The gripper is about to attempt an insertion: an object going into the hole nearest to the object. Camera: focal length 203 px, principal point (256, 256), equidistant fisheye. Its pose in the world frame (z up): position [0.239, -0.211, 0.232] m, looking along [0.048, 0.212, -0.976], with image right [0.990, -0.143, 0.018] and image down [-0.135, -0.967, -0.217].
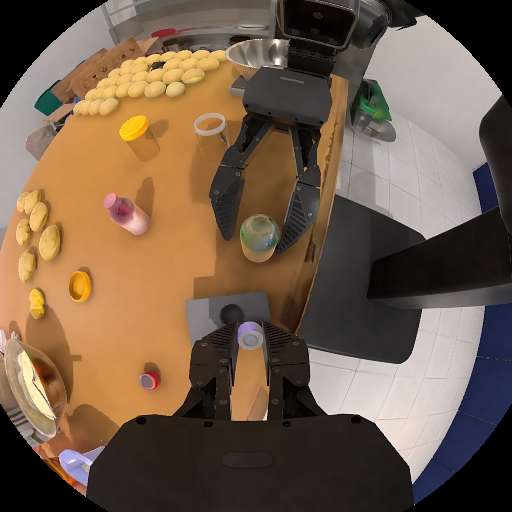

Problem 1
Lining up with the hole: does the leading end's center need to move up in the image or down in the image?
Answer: Up
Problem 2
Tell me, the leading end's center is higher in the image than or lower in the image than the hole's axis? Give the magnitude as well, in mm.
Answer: Lower, 14.6 mm
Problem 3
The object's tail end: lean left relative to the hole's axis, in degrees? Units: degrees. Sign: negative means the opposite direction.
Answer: -1
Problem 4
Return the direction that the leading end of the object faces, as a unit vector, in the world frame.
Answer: [0.04, 0.39, -0.92]
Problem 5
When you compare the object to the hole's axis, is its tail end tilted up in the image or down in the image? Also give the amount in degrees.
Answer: Down, 23°
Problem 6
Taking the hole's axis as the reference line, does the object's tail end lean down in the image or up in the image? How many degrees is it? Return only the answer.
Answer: Down, 23°
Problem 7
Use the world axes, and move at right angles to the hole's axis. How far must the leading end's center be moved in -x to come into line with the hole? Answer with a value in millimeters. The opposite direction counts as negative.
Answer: +16.1
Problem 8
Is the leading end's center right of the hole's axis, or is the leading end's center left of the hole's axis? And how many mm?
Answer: Right, 18.3 mm
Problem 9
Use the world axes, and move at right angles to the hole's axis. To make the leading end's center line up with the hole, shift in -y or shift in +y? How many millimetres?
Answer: +y, 17.1 mm
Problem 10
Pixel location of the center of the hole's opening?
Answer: (231, 315)
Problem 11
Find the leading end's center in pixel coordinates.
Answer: (250, 331)
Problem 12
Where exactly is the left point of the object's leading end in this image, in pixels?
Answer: (237, 331)
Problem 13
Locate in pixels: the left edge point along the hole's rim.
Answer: (219, 315)
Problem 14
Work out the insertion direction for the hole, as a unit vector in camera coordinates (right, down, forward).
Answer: [-0.02, 0.22, 0.98]
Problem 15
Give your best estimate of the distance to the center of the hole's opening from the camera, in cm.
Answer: 20.2 cm
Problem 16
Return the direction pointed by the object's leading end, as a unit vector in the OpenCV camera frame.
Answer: [-0.04, -0.18, 0.98]
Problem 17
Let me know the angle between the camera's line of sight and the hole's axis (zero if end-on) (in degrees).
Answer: 7°
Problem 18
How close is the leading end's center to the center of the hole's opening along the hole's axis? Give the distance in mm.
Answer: Hard to tell when looking along the axis: probably 0 to 12 mm. A side view would help.
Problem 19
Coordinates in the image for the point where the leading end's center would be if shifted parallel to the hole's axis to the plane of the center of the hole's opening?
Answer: (250, 330)
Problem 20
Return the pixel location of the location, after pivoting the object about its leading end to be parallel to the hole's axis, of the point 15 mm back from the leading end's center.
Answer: (249, 333)
